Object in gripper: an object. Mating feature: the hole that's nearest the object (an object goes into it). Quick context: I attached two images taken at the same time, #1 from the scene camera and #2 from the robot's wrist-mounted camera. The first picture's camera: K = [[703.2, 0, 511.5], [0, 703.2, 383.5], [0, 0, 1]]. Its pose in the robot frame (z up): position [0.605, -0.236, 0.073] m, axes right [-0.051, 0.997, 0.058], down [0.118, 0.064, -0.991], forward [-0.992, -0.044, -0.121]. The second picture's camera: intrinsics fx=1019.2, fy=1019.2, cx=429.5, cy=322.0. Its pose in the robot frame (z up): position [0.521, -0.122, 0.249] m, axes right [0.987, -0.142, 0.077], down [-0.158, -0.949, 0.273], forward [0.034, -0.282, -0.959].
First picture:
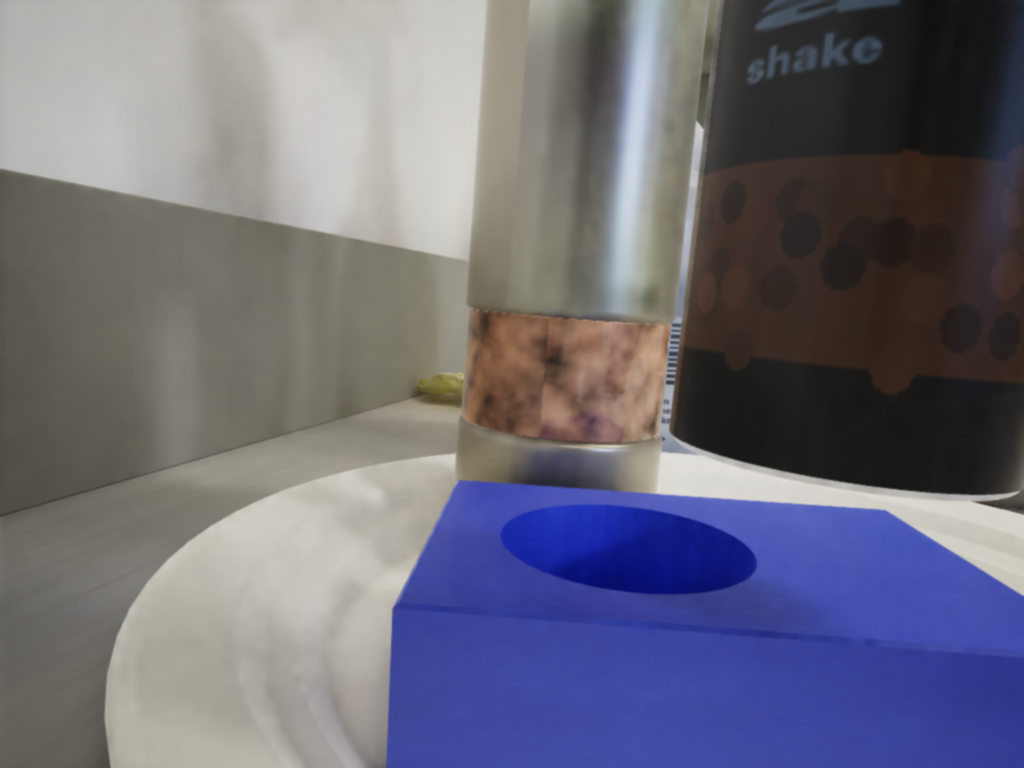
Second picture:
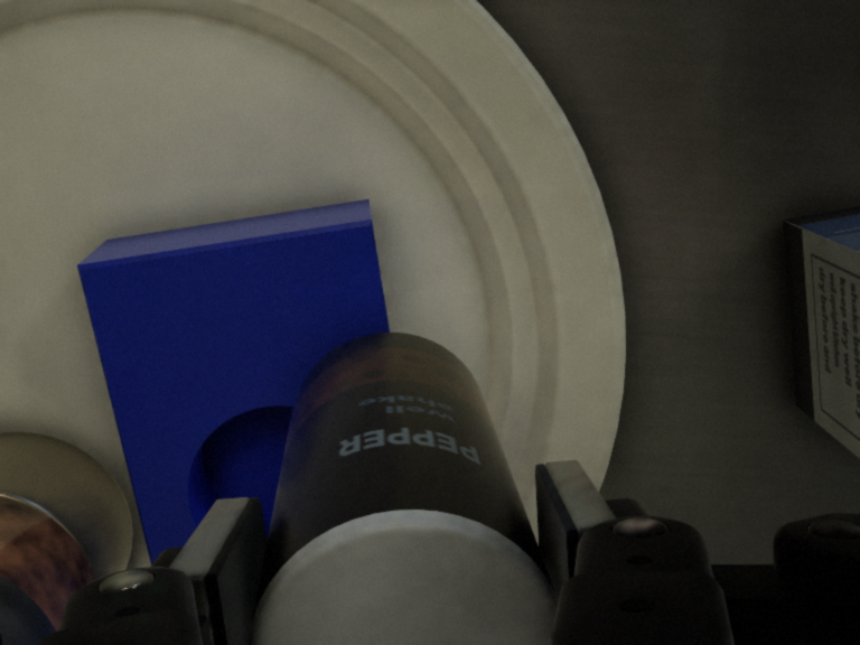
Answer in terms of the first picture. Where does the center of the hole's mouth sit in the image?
[625, 541]

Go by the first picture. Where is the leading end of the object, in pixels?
[830, 457]

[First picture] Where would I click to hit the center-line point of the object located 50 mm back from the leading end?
[890, 38]

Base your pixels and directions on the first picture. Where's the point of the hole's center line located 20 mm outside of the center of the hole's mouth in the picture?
[634, 425]

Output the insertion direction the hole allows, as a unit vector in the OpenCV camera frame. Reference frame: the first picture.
[-0.06, 0.99, 0.12]

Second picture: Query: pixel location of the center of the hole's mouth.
[280, 492]

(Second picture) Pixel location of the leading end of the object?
[389, 425]

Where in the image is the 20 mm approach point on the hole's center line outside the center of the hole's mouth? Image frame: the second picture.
[274, 533]

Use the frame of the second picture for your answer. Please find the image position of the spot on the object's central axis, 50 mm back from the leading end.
[398, 535]

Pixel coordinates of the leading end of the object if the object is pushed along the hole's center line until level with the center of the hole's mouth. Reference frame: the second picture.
[385, 388]

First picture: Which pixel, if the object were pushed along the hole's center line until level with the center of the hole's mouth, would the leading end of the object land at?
[810, 626]

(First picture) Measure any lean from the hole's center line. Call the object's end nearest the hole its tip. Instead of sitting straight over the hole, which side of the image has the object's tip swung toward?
Left

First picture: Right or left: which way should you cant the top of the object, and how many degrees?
Left, 2 degrees

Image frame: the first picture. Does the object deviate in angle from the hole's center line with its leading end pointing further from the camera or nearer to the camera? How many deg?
Nearer, 1°

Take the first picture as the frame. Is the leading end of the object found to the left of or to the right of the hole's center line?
Right

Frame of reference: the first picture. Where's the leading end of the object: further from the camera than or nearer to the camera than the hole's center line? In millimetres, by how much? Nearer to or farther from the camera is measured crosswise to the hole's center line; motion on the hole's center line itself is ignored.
Nearer, 21.6 mm

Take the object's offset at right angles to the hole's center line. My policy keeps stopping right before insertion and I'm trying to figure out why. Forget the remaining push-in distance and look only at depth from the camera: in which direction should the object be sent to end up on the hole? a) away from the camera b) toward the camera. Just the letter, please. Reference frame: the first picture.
a
